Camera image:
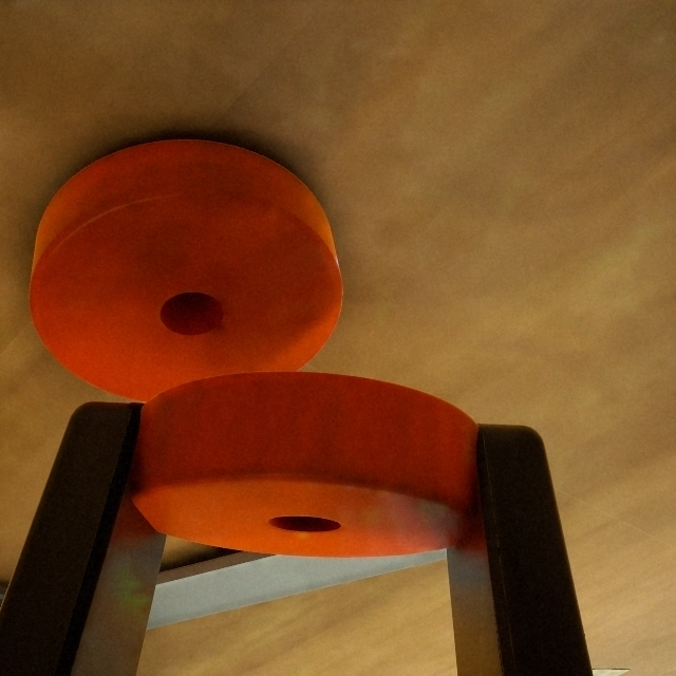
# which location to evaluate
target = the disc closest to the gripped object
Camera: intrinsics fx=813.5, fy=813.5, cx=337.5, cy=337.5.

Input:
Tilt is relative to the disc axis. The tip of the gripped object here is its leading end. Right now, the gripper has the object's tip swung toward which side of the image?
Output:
Right
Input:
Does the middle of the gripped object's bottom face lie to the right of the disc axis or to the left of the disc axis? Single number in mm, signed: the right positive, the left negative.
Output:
11.7
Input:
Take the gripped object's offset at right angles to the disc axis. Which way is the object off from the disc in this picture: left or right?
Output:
right
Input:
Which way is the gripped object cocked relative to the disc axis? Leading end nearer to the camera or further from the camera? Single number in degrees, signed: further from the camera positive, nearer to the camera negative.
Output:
-16.7
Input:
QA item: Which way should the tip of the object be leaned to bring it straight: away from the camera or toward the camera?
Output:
The tip should be leaned 16.7° away from the camera.
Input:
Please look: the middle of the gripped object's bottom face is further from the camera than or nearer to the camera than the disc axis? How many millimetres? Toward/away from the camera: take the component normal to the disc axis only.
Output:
further, 1.3 mm
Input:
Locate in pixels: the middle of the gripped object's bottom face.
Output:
(310, 431)
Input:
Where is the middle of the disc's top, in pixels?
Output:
(192, 315)
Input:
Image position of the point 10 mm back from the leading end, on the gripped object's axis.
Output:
(304, 524)
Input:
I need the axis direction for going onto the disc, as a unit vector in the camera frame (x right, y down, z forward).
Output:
[-0.15, -0.74, 0.65]
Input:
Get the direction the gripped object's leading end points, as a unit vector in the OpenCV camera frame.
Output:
[0.05, -0.90, 0.42]
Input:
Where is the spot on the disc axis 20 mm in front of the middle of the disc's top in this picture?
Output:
(199, 457)
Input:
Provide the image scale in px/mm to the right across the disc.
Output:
8.6
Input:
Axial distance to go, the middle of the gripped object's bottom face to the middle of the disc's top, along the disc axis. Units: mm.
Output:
17.5 mm
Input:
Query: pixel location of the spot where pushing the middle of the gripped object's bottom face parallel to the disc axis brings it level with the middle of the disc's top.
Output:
(291, 312)
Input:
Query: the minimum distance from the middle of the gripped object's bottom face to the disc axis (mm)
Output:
11.8 mm
